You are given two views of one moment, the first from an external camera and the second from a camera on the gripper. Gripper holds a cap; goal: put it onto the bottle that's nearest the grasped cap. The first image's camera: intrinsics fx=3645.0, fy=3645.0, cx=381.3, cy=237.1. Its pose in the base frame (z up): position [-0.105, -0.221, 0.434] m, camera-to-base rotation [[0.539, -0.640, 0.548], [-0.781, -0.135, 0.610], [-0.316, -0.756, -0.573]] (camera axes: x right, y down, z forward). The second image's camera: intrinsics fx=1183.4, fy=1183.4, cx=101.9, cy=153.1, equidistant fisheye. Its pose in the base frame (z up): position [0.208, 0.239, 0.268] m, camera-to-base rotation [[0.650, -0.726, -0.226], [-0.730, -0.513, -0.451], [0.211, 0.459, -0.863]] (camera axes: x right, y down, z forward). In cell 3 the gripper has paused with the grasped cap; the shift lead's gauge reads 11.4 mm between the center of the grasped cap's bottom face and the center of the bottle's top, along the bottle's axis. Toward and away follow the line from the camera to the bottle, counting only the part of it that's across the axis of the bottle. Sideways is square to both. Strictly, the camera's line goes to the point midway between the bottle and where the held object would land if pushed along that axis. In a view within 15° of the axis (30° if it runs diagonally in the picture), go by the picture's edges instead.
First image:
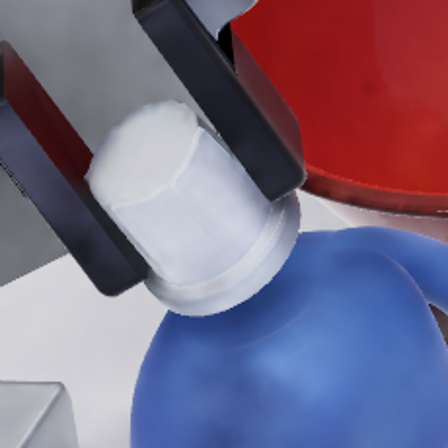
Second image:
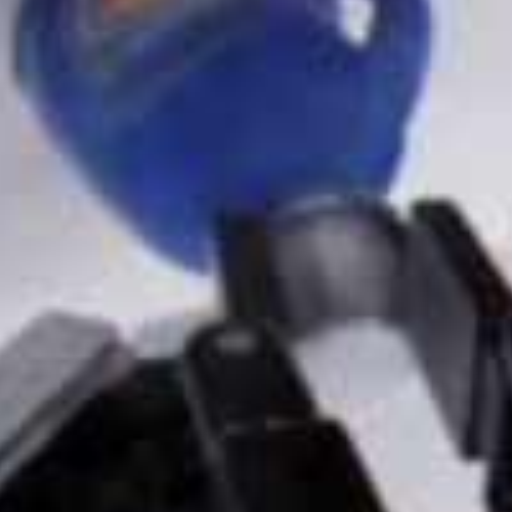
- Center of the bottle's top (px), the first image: (247, 294)
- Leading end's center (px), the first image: (227, 244)
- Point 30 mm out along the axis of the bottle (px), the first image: (178, 141)
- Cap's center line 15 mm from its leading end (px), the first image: (174, 187)
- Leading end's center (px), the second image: (324, 249)
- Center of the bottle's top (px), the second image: (295, 200)
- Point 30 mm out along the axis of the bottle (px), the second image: (370, 307)
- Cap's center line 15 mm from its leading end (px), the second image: (338, 320)
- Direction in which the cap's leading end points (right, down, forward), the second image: [0.01, -0.61, 0.79]
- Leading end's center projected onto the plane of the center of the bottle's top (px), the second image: (298, 212)
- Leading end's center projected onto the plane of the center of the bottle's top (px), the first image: (252, 302)

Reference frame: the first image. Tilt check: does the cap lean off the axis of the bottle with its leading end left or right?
Right

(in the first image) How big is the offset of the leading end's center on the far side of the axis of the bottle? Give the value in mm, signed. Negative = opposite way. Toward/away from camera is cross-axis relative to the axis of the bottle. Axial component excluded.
-2.3

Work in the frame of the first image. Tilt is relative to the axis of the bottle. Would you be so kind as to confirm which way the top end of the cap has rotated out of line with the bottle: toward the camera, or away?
Toward

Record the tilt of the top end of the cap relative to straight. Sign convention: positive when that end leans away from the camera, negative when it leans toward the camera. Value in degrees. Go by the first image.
-7°
